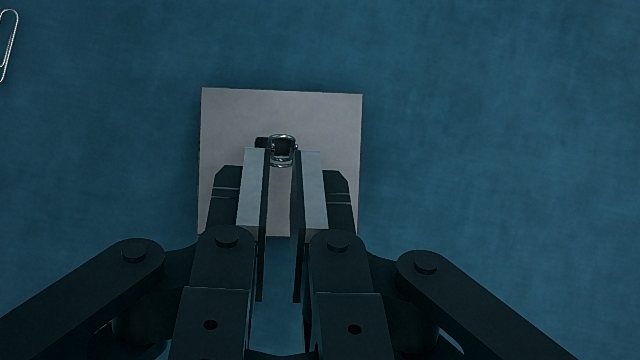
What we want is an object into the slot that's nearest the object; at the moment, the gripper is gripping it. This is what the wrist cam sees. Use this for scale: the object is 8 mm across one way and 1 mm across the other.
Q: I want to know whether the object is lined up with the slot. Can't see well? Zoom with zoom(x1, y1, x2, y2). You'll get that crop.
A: zoom(210, 130, 330, 250)
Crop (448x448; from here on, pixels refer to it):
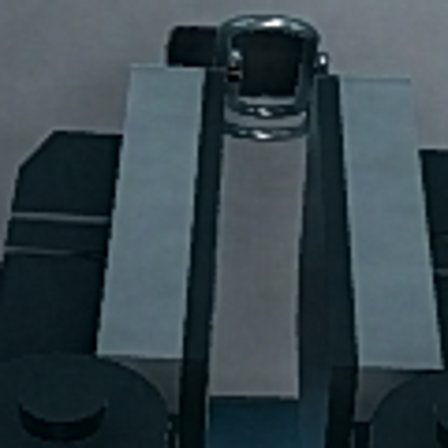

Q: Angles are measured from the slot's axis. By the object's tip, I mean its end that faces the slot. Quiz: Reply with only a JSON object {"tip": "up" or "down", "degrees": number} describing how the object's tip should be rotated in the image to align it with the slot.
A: {"tip": "up", "degrees": 17.6}

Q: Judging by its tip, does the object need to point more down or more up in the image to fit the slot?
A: up

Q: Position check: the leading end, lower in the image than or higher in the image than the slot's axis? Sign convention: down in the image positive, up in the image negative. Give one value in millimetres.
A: +5.5

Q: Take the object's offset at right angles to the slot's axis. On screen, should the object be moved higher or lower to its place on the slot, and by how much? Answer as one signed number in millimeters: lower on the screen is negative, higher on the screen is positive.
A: +5.5 mm

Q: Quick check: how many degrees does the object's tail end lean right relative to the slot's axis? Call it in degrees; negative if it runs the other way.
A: +0.6

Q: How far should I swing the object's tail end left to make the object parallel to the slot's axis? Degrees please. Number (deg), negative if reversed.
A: +0.6

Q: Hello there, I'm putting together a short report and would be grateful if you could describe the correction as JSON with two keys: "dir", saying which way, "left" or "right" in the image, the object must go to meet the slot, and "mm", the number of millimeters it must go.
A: {"dir": "left", "mm": 1.3}

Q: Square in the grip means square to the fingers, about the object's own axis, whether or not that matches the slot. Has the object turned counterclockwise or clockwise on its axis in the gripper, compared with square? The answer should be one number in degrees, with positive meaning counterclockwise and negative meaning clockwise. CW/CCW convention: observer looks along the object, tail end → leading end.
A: -0.3
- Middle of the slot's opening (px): (241, 63)
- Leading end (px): (262, 136)
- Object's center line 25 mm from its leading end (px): (272, 36)
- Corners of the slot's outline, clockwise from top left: (166, 25), (319, 31), (316, 101), (163, 95)
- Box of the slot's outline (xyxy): [163, 25, 319, 101]
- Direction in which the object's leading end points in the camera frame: [-0.08, 0.25, 0.96]

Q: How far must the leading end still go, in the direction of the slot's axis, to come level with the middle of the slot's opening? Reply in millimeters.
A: Unclear from nearly end-on: probably 0 to 25 mm. A look from the side would settle it.
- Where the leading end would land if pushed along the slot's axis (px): (256, 127)
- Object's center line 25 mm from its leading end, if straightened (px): (269, 148)
